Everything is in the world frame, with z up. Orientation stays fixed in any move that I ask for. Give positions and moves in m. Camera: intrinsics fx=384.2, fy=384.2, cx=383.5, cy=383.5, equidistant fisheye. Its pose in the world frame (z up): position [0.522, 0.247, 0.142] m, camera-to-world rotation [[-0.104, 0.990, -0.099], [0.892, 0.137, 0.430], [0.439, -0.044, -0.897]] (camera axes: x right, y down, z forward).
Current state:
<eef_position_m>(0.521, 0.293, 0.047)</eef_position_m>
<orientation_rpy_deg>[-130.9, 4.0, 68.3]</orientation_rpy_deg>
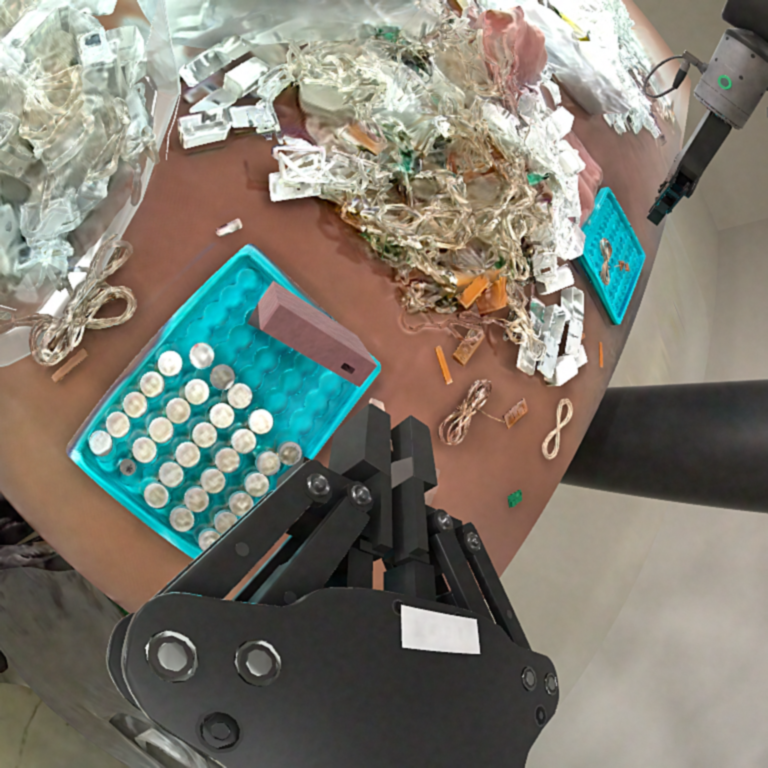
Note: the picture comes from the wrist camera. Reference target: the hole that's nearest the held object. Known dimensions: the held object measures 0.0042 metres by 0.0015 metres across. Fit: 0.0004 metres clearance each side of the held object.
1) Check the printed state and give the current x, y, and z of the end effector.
(0.521, 0.293, 0.047)
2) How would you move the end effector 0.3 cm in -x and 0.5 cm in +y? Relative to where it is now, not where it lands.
(-0.003, 0.005, 0.000)
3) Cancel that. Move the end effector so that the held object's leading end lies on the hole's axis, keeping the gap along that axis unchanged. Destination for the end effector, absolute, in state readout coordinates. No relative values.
(0.521, 0.289, 0.047)
